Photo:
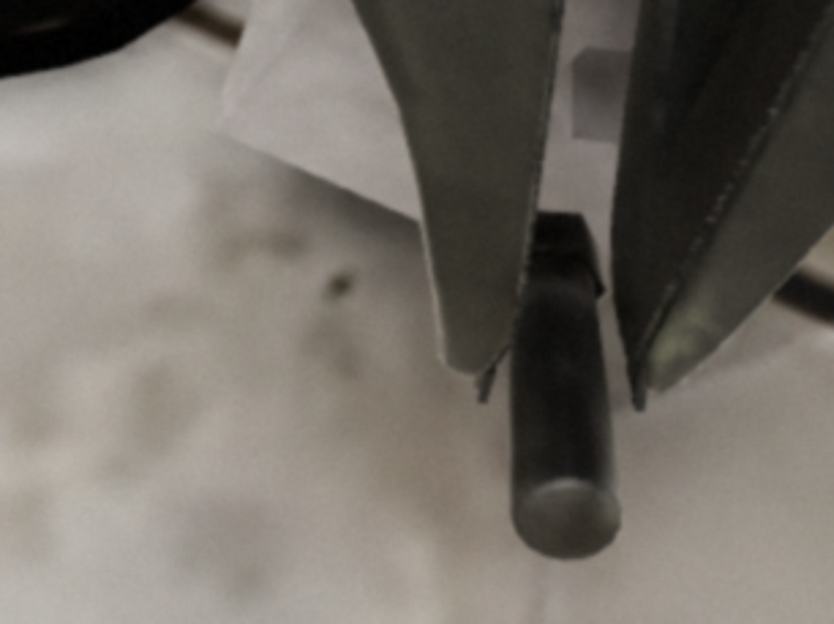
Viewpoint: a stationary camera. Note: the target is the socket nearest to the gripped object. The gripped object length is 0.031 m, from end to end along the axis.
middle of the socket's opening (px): [619, 99]
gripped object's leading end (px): [547, 246]
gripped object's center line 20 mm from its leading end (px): [558, 402]
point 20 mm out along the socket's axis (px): [627, 257]
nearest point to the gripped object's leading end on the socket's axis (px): [625, 228]
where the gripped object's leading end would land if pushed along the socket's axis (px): [549, 118]
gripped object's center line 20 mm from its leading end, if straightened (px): [543, 446]

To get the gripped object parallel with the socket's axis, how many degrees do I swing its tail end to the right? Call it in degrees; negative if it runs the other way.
-4

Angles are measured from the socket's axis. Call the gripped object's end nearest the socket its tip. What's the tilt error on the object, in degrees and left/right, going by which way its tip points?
4° left

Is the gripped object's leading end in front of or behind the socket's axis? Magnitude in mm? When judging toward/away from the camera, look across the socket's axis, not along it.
3.2 mm behind

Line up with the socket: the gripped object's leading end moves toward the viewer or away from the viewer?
toward

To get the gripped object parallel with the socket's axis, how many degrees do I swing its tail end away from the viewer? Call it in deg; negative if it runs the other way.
17

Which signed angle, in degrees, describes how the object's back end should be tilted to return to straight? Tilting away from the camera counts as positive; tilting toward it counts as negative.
+17°
